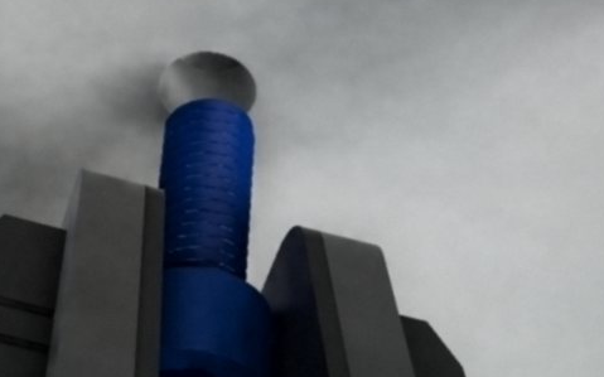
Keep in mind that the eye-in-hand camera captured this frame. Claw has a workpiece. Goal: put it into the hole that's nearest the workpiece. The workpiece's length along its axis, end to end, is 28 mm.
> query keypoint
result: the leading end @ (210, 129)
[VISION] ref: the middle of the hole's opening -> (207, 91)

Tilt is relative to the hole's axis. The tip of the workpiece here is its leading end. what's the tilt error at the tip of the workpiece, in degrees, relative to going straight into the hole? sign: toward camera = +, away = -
+7°

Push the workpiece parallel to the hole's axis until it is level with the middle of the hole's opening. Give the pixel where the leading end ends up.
(213, 90)

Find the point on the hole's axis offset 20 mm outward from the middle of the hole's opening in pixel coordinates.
(192, 241)

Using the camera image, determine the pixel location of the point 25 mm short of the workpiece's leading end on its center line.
(190, 362)

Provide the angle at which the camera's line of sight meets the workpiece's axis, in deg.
48°

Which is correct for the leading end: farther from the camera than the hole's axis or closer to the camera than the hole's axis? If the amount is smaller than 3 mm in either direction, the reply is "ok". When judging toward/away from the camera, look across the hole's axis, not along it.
ok

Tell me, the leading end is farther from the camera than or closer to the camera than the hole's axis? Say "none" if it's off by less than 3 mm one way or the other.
none

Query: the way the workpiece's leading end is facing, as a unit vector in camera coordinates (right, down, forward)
[0.10, -0.77, 0.63]

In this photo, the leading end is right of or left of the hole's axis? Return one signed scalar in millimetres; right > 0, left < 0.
0.6

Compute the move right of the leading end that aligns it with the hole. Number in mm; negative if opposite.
-0.6

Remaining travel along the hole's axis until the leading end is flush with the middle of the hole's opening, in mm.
5.7 mm

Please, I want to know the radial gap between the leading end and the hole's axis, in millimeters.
0.6 mm
